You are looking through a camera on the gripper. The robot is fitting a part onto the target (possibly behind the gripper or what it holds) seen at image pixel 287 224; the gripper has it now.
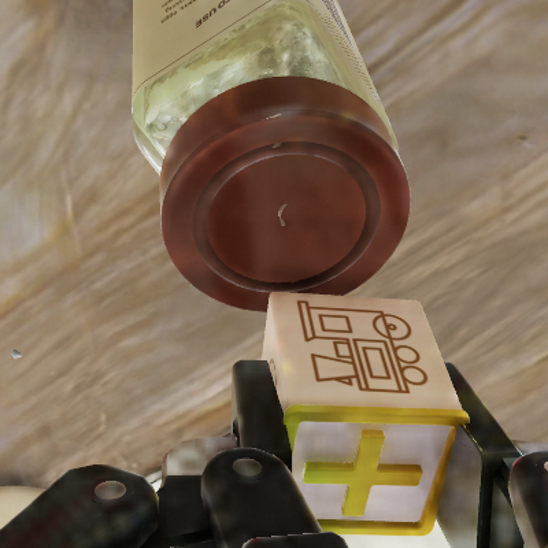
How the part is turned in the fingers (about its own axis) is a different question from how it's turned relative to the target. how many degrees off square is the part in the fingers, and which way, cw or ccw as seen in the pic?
2° cw

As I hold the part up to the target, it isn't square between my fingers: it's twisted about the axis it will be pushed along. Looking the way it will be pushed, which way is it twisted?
Clockwise

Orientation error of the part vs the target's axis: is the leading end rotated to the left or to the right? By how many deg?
1° right

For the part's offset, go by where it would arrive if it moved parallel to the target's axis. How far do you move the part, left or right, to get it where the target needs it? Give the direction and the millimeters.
3.0 mm left

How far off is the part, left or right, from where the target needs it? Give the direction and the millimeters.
3.0 mm right

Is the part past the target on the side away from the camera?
Yes

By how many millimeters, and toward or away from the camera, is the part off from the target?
30.1 mm away from the camera.

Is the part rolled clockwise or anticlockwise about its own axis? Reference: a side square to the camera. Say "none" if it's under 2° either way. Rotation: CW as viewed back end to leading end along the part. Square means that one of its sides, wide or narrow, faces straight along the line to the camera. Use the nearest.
Clockwise

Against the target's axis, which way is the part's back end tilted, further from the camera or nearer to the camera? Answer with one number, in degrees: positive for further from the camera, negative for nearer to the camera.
-6
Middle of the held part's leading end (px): (334, 353)
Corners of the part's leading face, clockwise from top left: (269, 289), (421, 294), (394, 412), (254, 408)
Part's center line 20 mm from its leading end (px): (351, 432)
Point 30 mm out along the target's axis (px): (314, 348)
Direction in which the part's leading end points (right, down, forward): [-0.01, -0.52, 0.86]
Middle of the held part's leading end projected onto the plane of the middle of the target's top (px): (330, 336)
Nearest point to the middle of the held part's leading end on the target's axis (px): (291, 240)
